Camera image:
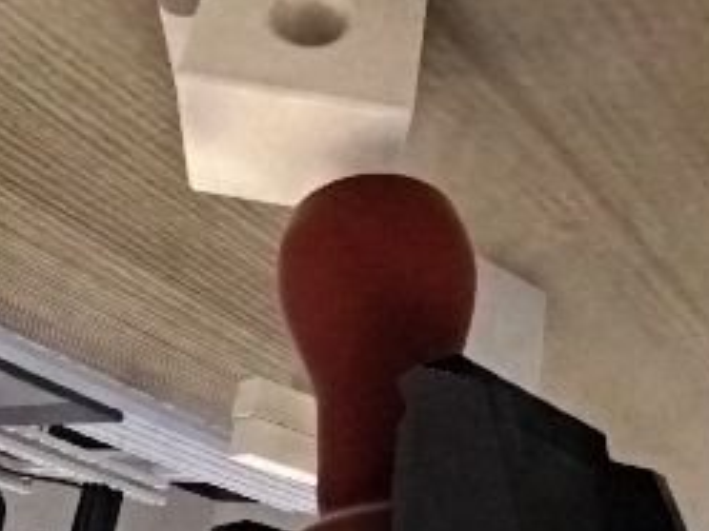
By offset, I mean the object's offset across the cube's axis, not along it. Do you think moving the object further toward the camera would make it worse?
Yes

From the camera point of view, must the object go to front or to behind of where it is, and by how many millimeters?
To behind, 4 mm

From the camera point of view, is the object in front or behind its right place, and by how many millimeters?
In front, 4 mm

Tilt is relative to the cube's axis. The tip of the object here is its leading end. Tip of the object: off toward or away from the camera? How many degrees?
Away, 13.5°

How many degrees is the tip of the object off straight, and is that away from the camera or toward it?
13.5°, away from the camera

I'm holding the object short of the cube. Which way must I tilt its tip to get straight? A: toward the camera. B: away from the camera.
A

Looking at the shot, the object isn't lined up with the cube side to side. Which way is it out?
Right

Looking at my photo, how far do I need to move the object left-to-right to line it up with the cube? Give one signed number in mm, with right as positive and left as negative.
-13 mm

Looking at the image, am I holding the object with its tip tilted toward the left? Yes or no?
Yes

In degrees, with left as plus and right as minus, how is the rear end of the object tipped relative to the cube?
-10.5°
